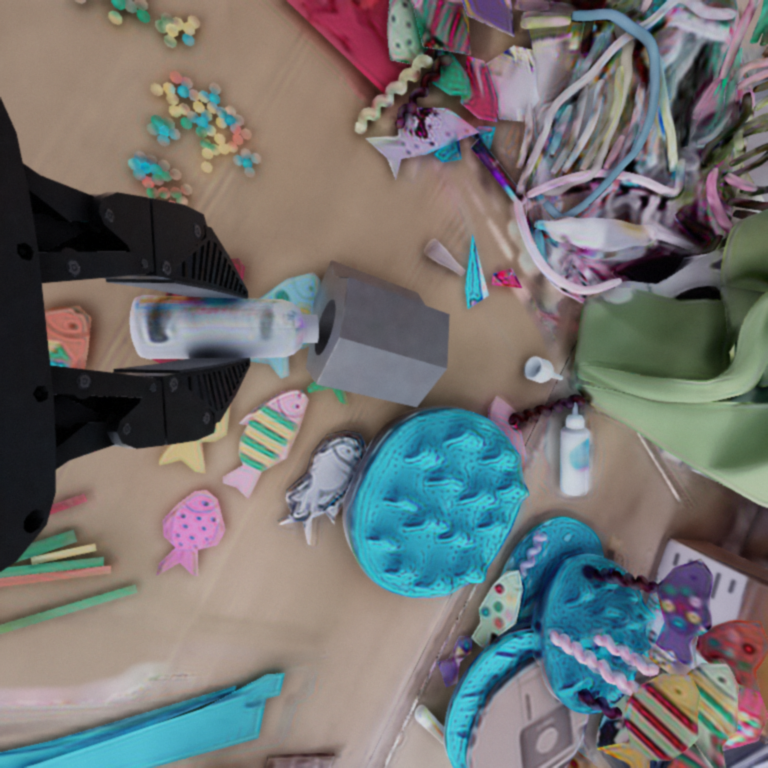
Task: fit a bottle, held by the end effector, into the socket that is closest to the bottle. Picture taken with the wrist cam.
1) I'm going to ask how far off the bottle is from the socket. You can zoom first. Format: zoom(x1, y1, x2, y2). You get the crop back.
zoom(100, 130, 410, 440)
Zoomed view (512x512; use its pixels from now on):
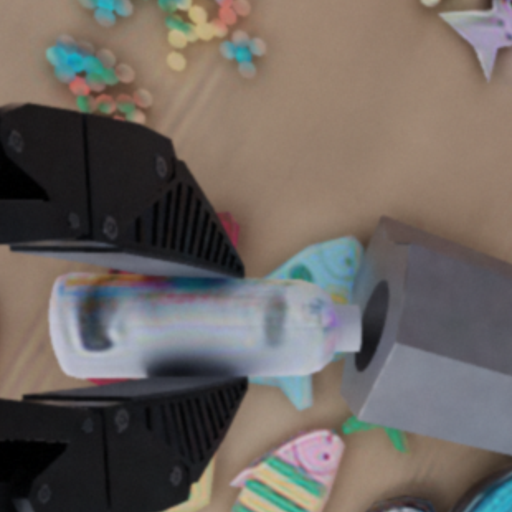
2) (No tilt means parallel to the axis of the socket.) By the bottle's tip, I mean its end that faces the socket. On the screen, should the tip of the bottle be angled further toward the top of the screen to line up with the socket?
No
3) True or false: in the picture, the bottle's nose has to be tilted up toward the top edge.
False
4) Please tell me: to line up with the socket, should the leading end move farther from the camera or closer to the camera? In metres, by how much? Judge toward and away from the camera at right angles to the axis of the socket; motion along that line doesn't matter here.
Can't tell exactly from this view: probably between 0.0040 m closer and 0.0060 m farther. A closer look or another angle would help.
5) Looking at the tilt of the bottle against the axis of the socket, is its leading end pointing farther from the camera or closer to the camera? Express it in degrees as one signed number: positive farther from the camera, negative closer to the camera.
-4.8
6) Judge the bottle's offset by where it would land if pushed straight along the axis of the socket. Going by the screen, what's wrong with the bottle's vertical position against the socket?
It's low
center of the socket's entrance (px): (371, 326)
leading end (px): (358, 328)
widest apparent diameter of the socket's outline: 95 px
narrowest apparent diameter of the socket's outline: 24 px
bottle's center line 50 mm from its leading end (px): (197, 327)
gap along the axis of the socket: 0.0034 m
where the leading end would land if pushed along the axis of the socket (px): (367, 331)
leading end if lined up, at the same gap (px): (361, 323)
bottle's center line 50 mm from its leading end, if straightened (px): (200, 282)
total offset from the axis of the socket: 0.0033 m
